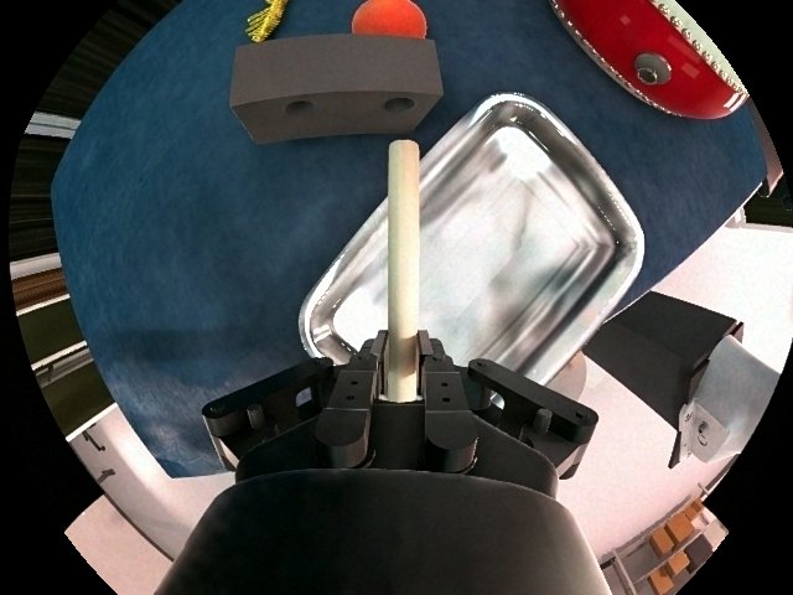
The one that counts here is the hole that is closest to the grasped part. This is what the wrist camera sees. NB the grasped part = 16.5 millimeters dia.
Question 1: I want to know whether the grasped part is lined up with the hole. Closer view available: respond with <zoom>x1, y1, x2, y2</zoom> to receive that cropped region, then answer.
<zoom>340, 70, 520, 250</zoom>
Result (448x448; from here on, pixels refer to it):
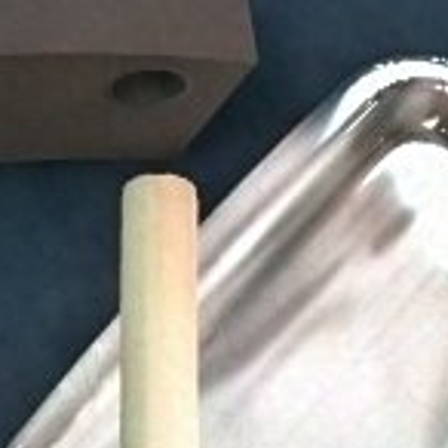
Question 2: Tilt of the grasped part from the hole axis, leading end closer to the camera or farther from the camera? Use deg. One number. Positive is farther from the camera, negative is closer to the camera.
3
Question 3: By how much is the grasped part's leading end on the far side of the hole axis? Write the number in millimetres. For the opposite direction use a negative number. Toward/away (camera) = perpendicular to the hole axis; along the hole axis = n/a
1.9
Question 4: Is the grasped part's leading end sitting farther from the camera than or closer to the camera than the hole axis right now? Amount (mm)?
Farther, 1.9 mm
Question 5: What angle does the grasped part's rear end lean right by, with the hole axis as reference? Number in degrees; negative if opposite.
-5
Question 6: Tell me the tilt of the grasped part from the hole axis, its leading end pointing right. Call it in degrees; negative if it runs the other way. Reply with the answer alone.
5
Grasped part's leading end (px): x=159, y=181
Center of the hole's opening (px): x=148, y=87
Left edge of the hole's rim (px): x=110, y=91
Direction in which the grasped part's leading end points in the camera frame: [0.01, -0.99, -0.16]
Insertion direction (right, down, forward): [-0.09, -0.97, -0.21]
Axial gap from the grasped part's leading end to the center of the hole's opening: 23.8 mm
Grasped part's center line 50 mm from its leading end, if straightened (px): x=179, y=398
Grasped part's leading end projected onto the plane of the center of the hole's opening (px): x=149, y=90
